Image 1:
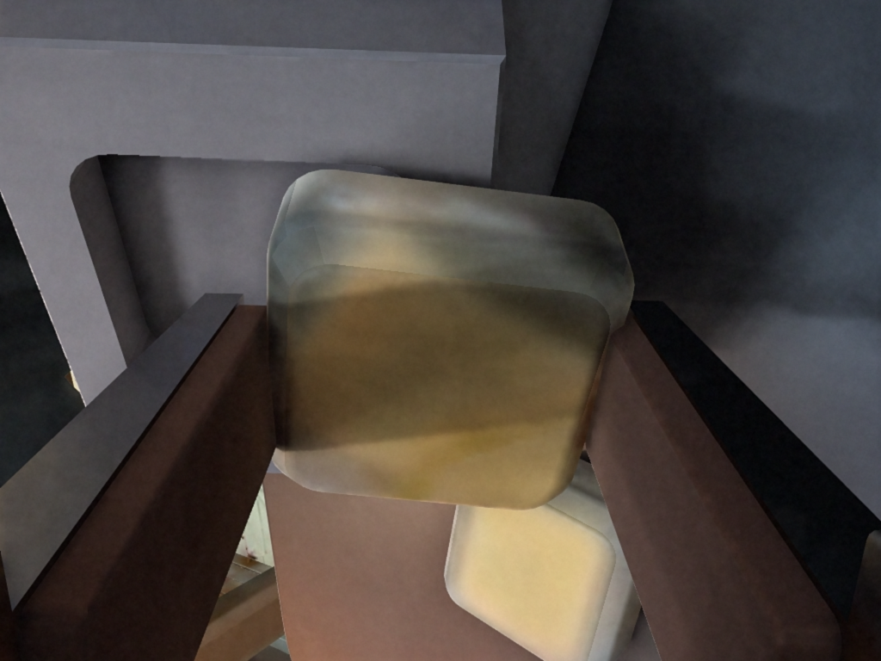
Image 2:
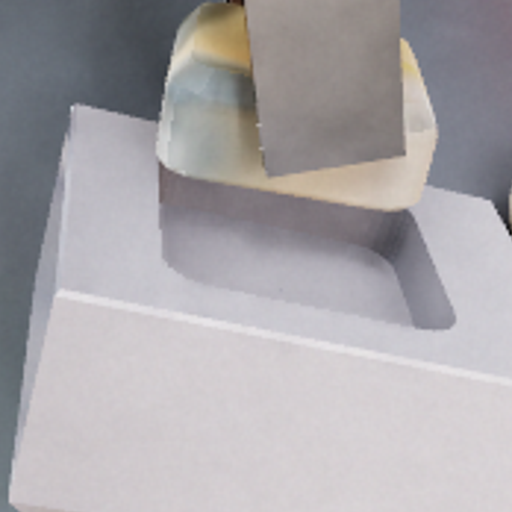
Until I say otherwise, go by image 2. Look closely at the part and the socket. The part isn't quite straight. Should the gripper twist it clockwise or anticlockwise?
anticlockwise
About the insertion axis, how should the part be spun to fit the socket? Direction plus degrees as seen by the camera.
CCW 6°
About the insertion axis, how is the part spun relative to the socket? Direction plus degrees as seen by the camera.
CW 6°
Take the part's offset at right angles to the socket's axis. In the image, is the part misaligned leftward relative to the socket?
Yes
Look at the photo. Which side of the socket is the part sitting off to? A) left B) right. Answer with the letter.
A
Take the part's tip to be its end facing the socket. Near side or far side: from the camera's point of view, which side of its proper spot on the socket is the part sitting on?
Far side
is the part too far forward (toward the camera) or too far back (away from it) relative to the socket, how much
too far back, 18.9 mm
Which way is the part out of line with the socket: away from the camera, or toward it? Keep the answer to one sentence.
It is out of line away from the camera.
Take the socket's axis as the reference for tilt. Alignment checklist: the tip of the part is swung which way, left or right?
right
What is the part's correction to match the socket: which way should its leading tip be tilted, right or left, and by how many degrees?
Left, 6 degrees
